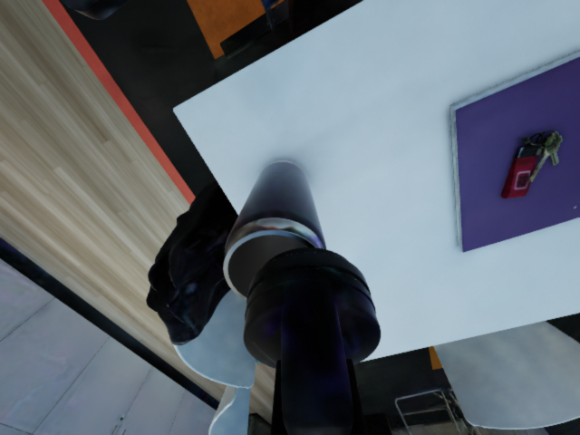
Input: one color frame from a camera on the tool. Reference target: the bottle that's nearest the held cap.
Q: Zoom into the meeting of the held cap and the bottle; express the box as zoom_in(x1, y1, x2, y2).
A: zoom_in(120, 75, 480, 435)
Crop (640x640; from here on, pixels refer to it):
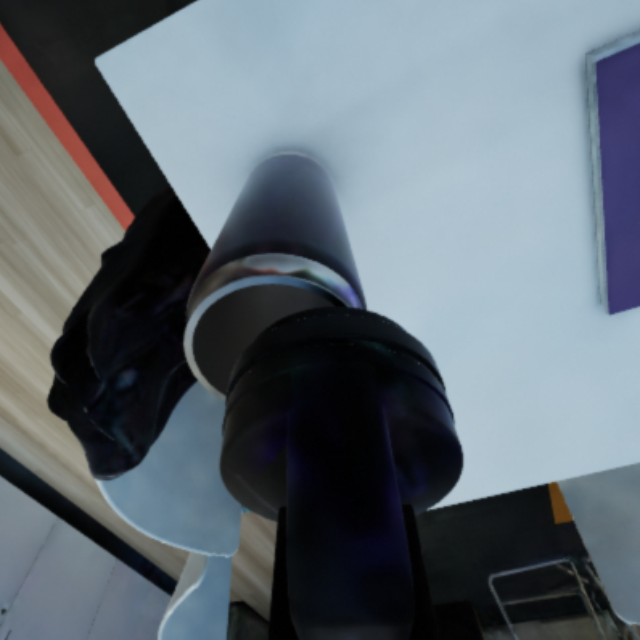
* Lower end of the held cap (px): (332, 374)
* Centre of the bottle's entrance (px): (274, 353)
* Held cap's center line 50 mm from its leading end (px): (344, 525)
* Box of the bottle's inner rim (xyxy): [192, 283, 356, 409]
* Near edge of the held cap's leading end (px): (336, 306)
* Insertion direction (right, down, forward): [0.00, -0.46, 0.89]
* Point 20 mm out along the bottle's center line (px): (271, 391)
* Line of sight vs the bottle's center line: 43°
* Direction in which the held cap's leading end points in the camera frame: [0.00, -0.53, 0.85]
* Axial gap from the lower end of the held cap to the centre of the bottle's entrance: 13 mm
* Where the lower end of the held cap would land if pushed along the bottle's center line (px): (329, 350)
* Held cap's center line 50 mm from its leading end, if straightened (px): (345, 518)

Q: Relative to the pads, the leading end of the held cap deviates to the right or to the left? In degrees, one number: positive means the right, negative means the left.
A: -1

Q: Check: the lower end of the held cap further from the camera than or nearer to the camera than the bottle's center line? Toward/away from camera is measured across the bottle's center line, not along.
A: Nearer

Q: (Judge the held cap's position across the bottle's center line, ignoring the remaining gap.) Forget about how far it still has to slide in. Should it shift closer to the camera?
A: No

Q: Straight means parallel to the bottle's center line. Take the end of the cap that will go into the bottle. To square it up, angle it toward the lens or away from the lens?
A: Away from the lens

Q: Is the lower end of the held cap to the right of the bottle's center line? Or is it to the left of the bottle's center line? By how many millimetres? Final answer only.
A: Right, 23 mm

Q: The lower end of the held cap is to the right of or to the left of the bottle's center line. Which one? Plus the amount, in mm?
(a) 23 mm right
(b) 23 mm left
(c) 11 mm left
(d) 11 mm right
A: a
